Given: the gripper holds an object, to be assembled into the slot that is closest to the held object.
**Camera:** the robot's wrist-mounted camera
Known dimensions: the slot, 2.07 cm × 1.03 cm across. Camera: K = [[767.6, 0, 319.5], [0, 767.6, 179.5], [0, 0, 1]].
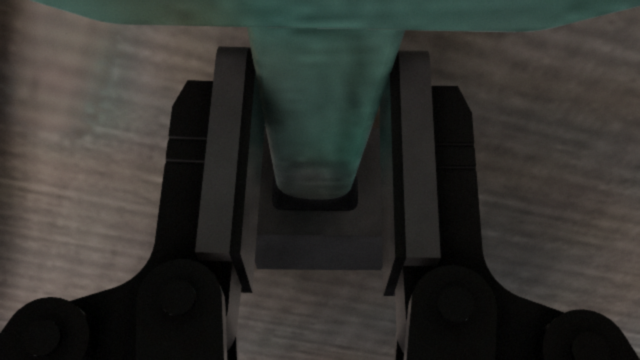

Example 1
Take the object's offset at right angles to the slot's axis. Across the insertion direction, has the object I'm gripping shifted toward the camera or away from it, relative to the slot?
It has shifted away from the camera.
